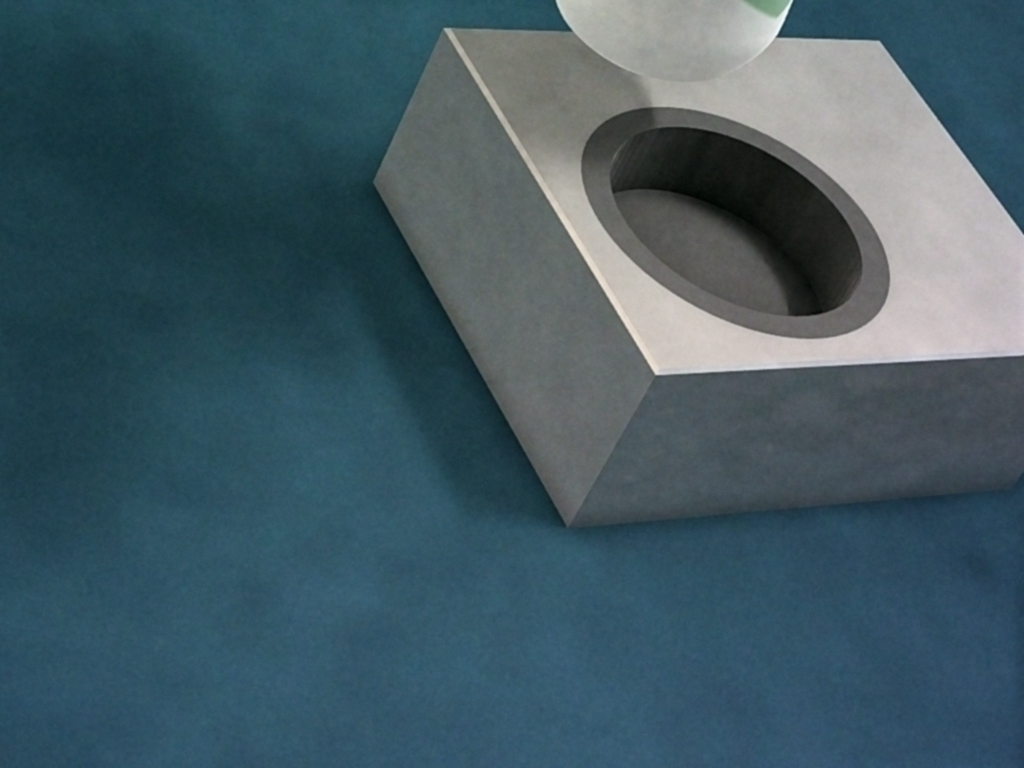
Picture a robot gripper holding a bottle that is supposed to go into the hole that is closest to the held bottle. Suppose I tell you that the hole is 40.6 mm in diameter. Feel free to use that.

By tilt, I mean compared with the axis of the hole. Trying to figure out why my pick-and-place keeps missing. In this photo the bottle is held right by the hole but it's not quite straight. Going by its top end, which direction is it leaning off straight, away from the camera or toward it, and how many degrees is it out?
Away from the camera, 3°
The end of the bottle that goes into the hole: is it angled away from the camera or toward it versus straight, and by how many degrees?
Toward the camera, 3°
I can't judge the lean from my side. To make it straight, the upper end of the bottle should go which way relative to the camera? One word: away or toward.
toward
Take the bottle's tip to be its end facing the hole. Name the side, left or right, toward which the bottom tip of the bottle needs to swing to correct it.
left
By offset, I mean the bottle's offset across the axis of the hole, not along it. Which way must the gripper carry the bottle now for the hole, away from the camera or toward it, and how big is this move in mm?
Toward the camera, 13 mm.
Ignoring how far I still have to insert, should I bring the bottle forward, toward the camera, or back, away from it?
I should bring it forward.
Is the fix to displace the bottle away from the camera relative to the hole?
No
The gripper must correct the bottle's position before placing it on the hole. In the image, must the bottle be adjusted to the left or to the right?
To the right
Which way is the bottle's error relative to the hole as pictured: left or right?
Left
